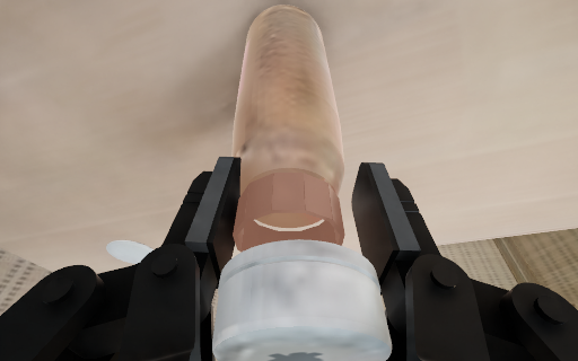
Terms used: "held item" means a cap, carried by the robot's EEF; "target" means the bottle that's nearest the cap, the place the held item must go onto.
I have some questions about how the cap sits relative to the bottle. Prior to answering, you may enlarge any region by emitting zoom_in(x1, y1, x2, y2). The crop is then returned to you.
zoom_in(140, 81, 420, 361)
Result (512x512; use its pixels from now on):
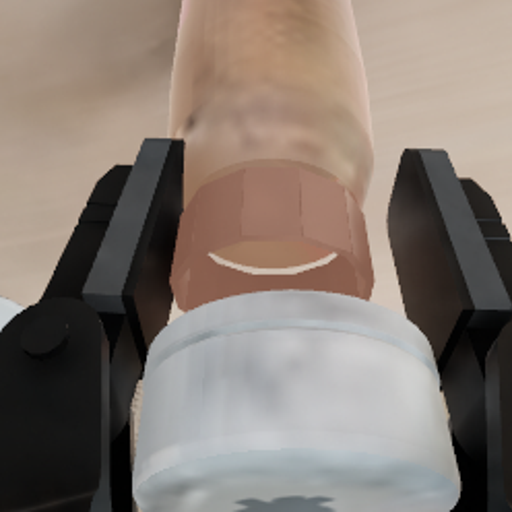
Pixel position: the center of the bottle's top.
(272, 295)
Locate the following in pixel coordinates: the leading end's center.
(289, 371)
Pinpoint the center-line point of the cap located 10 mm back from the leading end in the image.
(290, 444)
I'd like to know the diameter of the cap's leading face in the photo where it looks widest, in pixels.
285
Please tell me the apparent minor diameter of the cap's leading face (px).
138
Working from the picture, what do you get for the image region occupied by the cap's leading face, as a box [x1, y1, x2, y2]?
[147, 288, 432, 426]
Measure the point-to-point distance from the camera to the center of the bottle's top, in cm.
8.6 cm
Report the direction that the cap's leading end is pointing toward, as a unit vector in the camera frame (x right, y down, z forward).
[0.00, -0.67, 0.74]
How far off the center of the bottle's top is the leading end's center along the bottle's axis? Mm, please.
15 mm
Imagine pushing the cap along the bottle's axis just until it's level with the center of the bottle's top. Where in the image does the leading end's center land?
(288, 283)
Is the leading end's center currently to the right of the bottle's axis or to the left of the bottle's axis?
Right
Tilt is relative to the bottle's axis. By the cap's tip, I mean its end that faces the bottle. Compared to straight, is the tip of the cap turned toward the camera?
No
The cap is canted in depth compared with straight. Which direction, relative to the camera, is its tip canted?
Away from the camera
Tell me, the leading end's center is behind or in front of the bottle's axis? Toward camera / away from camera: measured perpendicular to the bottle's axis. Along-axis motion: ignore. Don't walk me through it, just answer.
In front
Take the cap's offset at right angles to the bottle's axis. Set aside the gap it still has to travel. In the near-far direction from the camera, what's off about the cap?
It's too near the camera.
